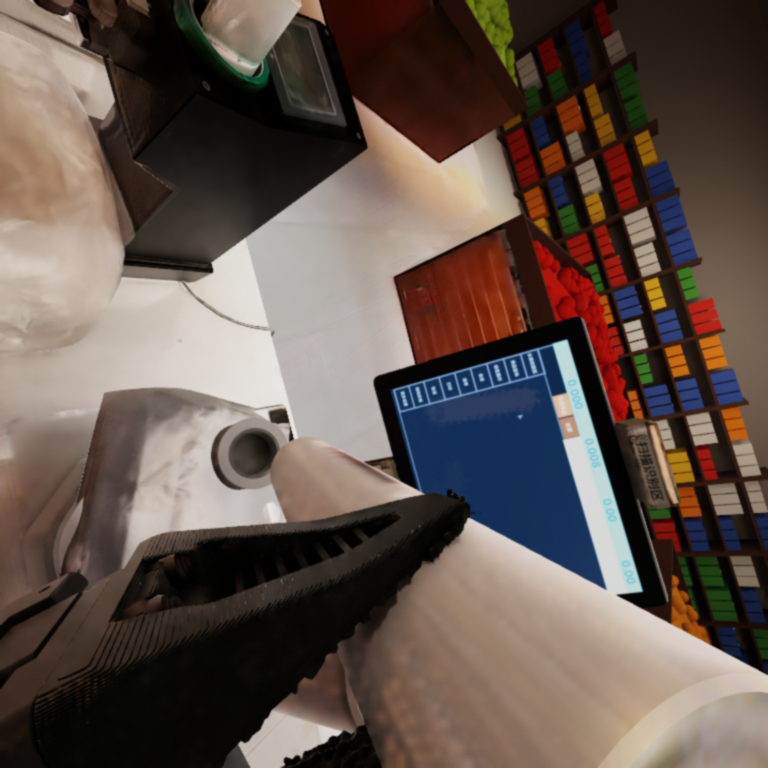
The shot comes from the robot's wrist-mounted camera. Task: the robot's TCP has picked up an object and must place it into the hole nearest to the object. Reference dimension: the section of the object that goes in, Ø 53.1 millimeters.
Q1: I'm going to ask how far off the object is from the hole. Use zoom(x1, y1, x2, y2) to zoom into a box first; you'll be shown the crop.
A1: zoom(110, 320, 480, 690)
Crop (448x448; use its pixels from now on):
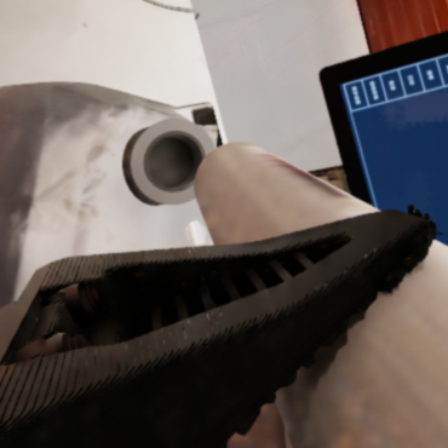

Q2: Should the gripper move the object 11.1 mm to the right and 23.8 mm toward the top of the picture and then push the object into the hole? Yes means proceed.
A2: No. Tilt the object's back end 10° to the right and 10° toward the top of the picture, pivoting on its leading end. Then make that move, and slide it straight in.

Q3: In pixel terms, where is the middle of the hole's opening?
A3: (175,161)

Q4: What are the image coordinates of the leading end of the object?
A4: (236,182)

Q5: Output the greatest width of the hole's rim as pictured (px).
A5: 56

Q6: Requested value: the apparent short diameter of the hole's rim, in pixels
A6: 53

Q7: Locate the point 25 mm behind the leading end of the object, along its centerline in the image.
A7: (243,189)

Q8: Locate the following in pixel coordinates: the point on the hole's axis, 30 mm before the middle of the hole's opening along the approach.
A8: (182,159)

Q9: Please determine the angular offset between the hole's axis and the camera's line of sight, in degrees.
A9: 13

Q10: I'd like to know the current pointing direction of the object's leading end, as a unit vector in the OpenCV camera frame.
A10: [-0.33, 0.02, 0.94]

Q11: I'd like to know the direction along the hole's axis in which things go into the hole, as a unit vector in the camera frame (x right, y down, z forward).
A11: [-0.49, 0.18, 0.85]

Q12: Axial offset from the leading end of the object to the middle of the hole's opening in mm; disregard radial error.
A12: Hard to tell when looking along the axis: roughly 194 to 252 mm. A look from the side would help.

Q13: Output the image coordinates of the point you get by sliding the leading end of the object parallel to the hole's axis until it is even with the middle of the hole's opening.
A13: (162,184)

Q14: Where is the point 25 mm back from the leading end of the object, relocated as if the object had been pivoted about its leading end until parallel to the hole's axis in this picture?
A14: (250,182)
